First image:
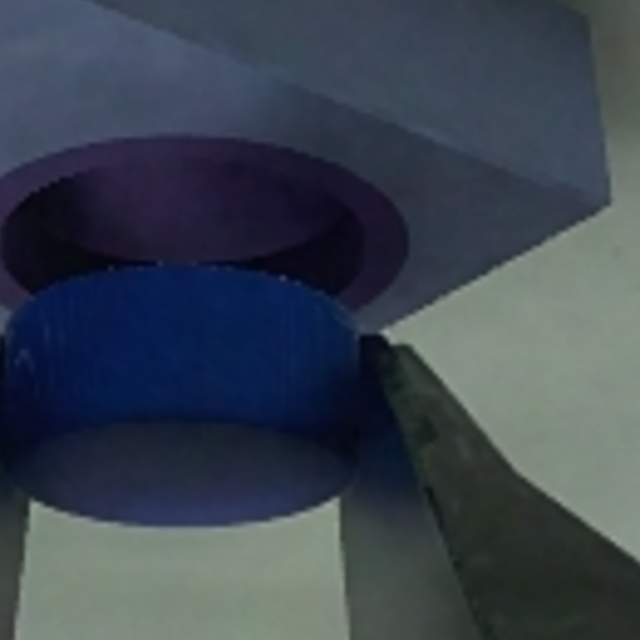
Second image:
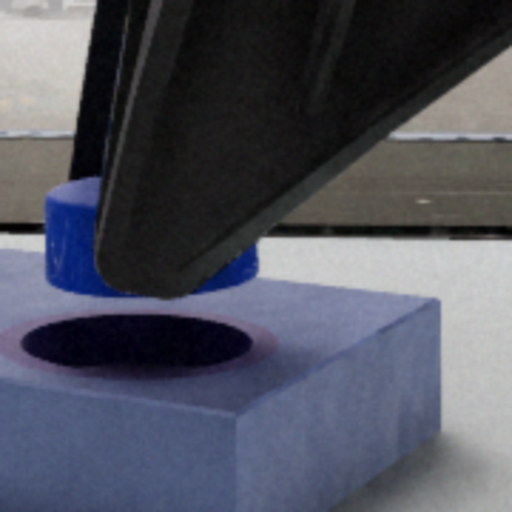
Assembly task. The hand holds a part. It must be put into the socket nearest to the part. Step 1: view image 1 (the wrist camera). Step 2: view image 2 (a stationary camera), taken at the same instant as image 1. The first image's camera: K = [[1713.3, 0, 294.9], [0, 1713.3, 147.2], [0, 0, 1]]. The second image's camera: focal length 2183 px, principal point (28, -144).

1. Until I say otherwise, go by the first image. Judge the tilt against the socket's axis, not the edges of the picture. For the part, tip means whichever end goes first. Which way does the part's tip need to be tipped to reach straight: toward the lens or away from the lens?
Away from the lens, by 2°.

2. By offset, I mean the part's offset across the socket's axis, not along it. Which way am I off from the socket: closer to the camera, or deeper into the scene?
Closer to the camera.

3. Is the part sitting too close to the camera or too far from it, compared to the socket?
Too close
